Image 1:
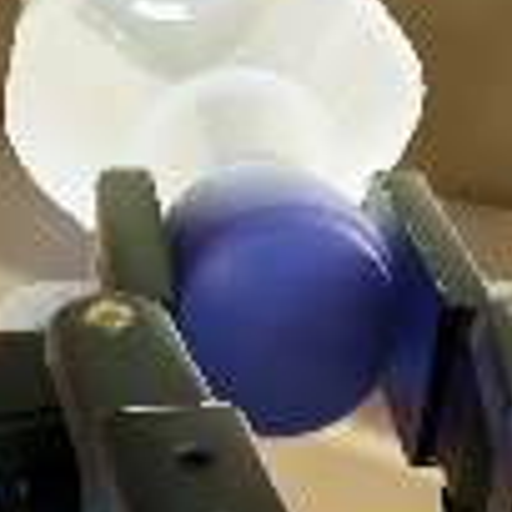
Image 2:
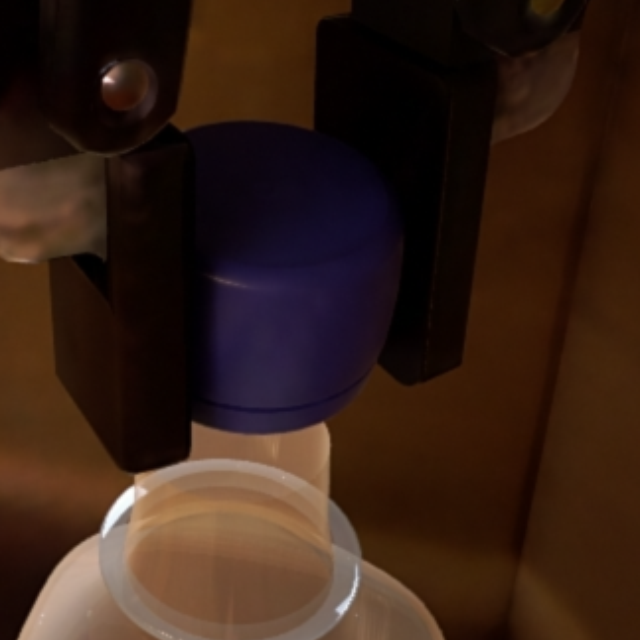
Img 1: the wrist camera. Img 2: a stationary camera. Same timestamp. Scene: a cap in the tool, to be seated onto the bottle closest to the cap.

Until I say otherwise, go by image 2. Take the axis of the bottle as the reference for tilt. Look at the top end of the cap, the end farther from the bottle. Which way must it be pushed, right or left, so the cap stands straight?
Left
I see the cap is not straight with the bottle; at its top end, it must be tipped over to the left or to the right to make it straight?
It must be tipped to the left.
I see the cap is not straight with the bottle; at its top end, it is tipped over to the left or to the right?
It is tipped to the right.
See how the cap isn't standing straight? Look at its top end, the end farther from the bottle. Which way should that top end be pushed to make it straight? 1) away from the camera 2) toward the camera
1
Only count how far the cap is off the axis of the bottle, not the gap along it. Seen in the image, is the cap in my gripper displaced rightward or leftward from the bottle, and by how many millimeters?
Rightward, 0.7 mm
